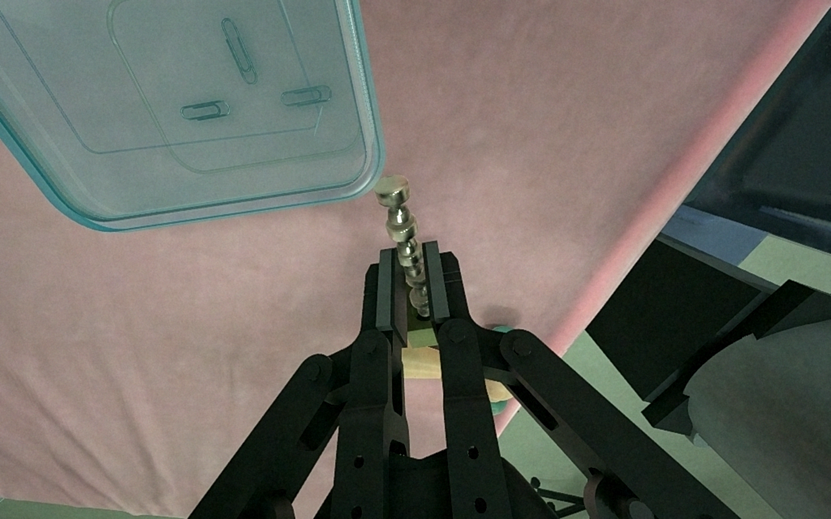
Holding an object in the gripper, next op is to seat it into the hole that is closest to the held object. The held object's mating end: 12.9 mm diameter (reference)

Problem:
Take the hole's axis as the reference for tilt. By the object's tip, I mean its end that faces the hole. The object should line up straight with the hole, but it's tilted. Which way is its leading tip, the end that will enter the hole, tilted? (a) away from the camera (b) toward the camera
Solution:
b
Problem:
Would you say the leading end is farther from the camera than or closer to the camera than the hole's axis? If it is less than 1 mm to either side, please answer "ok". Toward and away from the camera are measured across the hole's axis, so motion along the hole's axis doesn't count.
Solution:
Closer
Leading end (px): (426, 310)
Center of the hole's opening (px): (424, 308)
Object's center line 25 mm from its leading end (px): (418, 283)
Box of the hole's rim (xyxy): [411, 296, 438, 321]
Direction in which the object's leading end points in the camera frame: [0.19, 0.68, 0.70]
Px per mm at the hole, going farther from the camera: 1.6
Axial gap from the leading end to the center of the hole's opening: 5.2 mm
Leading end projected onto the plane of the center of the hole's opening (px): (427, 313)
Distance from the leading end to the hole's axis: 3.7 mm
